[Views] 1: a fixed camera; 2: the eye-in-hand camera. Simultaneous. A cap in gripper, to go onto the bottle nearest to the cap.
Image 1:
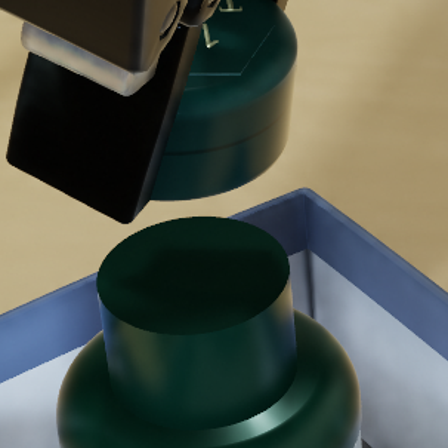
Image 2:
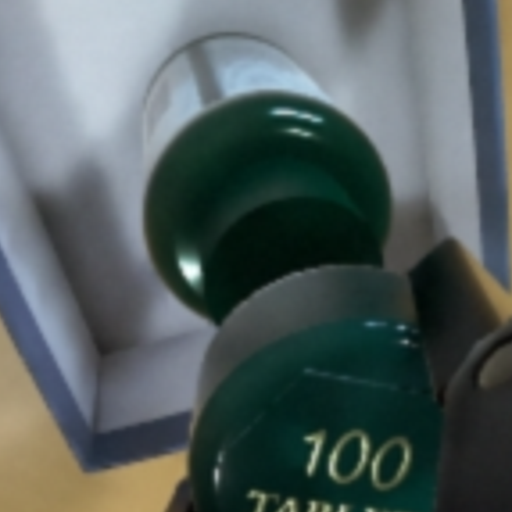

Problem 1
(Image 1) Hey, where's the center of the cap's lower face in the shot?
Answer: (161, 127)
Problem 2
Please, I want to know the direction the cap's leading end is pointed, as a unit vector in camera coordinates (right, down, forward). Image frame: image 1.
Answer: [-0.02, 0.77, 0.64]
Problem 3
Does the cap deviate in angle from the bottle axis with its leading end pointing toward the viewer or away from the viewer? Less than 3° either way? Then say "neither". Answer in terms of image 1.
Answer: neither
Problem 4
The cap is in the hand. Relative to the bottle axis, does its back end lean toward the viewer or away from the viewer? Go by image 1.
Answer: Toward
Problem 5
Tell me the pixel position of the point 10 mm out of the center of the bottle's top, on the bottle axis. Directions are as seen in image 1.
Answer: (186, 223)
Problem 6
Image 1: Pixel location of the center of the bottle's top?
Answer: (192, 273)
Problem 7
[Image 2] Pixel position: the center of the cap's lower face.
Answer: (339, 393)
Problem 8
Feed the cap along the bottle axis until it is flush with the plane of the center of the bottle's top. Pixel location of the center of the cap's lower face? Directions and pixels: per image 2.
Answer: (303, 302)
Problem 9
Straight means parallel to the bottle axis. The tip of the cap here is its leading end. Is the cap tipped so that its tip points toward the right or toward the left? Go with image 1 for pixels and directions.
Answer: Its tip points toward the left.
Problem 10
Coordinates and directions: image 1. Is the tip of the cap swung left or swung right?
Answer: It's swung left.
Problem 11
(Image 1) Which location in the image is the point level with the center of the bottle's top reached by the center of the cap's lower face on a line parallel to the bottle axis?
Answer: (177, 262)
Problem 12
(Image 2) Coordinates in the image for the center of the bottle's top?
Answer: (296, 282)
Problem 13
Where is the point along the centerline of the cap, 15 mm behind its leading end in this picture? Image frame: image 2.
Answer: (354, 462)
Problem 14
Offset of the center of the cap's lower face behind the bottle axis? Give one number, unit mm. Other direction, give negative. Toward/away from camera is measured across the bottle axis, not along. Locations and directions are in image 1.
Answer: 3.4
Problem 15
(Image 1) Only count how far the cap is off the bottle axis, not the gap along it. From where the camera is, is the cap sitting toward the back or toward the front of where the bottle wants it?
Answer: back
